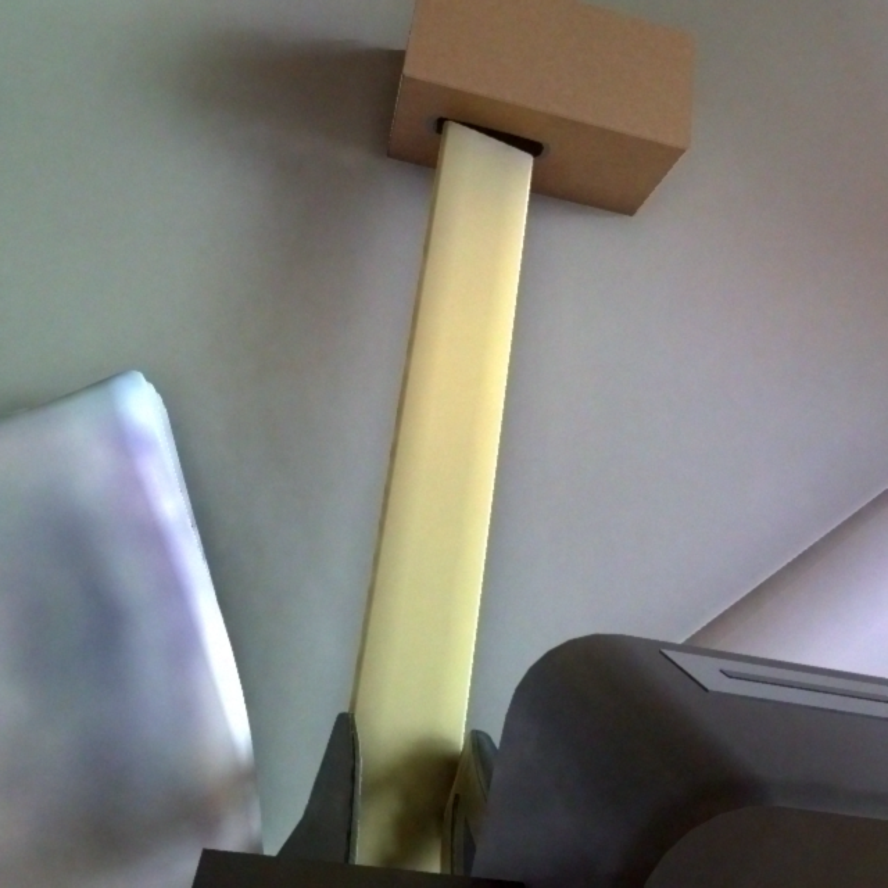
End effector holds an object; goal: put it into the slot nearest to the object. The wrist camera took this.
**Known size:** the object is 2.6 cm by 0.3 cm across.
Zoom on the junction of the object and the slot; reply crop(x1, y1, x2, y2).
crop(250, 0, 700, 450)
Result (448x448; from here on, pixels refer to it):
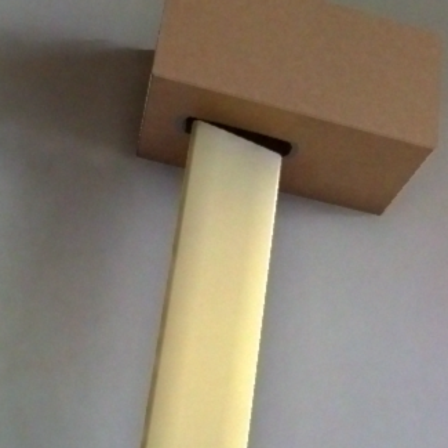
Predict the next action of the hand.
Roll the object 12 degrees counterclockwise, as seen from its tail end. Move the object 2 mm farther from the camera. Then guide it straight in.
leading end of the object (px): (237, 140)
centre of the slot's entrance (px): (237, 137)
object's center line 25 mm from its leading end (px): (226, 222)
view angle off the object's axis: 51 degrees
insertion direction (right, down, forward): [0.13, -0.95, 0.28]
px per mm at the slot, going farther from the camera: 2.5
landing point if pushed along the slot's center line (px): (238, 133)
